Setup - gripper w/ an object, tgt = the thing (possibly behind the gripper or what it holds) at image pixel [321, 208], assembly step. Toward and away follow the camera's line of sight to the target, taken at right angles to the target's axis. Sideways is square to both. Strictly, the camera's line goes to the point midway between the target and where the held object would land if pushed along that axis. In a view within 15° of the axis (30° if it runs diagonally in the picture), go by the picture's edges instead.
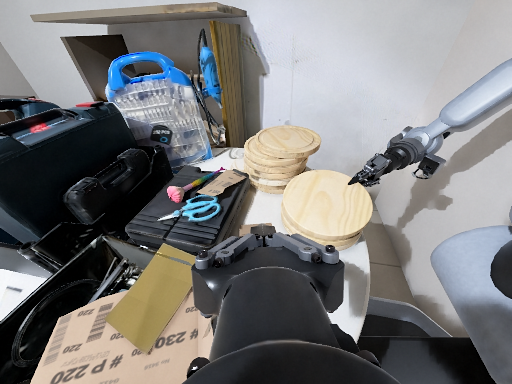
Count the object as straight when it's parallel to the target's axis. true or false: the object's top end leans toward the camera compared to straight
true
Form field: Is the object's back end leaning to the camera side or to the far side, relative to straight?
The back end leans 9° to the camera side.
